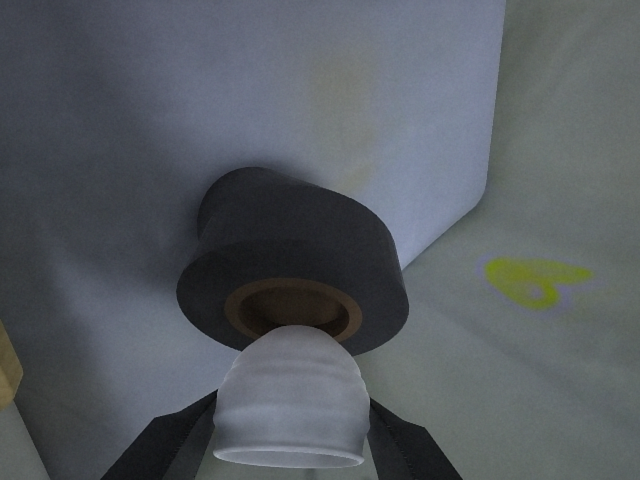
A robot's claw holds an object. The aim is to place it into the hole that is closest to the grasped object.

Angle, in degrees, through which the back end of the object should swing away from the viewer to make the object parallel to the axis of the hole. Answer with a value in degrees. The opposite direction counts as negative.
0

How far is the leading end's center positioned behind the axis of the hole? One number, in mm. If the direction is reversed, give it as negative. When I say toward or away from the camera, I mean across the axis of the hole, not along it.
0.7

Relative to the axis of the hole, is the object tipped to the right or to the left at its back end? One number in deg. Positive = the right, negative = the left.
0

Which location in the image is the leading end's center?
[299, 339]

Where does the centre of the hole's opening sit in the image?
[293, 319]

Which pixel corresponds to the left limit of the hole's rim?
[237, 314]

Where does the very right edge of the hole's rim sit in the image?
[348, 323]

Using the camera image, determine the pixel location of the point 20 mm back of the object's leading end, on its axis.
[295, 385]

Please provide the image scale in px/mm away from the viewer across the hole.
1.0

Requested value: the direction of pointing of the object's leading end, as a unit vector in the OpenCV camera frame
[0.03, -0.71, 0.71]

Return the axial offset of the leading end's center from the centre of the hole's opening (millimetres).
10.0 mm

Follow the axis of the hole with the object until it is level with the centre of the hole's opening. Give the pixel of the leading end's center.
[301, 320]

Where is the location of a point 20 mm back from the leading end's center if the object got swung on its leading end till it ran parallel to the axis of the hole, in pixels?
[295, 385]
